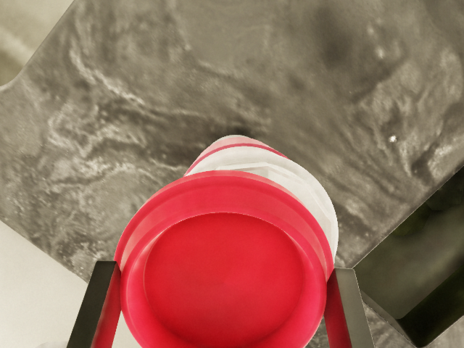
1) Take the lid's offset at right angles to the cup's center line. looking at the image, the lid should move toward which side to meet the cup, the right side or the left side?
the right side
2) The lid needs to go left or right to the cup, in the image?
Right
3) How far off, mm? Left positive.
13 mm
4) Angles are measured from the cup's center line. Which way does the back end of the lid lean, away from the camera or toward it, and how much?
Away from the camera, 2 degrees.
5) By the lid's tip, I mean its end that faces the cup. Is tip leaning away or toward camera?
toward
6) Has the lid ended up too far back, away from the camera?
Yes
